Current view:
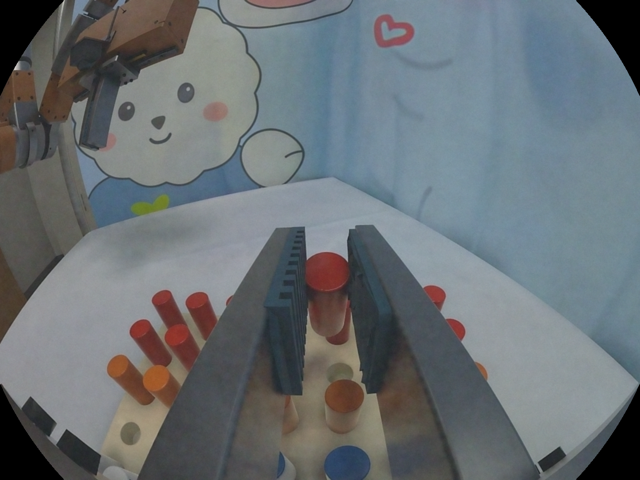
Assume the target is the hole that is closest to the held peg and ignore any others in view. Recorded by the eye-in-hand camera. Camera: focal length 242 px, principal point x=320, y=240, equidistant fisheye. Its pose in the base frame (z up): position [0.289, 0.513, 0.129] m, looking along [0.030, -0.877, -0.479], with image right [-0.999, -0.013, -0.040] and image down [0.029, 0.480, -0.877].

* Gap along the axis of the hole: 34 mm
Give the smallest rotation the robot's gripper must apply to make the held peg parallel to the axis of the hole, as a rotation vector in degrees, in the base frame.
[20, 1, 0]
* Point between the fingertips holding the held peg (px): x=325, y=262
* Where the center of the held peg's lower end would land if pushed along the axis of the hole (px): x=328, y=363
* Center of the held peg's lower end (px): x=327, y=321
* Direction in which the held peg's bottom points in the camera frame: [0.03, 0.66, 0.75]
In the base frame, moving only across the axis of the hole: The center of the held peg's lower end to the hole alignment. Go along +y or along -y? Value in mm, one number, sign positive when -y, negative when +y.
-7
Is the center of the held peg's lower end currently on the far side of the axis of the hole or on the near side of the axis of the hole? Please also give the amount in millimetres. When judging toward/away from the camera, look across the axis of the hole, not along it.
Far side, 6 mm
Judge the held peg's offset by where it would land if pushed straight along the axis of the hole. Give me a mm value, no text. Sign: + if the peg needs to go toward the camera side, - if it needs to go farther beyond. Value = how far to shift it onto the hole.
6
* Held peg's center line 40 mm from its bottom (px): x=326, y=270
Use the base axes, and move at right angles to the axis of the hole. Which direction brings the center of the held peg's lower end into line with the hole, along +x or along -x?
-x
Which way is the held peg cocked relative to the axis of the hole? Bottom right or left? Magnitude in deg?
Left, 1.2°
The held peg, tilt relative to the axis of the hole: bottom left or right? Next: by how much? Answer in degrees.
Left, 1.2°
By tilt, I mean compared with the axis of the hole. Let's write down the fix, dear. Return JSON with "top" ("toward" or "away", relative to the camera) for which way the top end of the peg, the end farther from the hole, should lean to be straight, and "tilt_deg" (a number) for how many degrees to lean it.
{"top": "away", "tilt_deg": 20.4}
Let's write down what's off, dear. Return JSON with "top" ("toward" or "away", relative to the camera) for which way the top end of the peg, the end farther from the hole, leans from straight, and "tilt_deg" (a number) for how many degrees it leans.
{"top": "toward", "tilt_deg": 20.4}
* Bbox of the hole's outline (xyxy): [326, 362, 353, 385]
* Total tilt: 20.4°
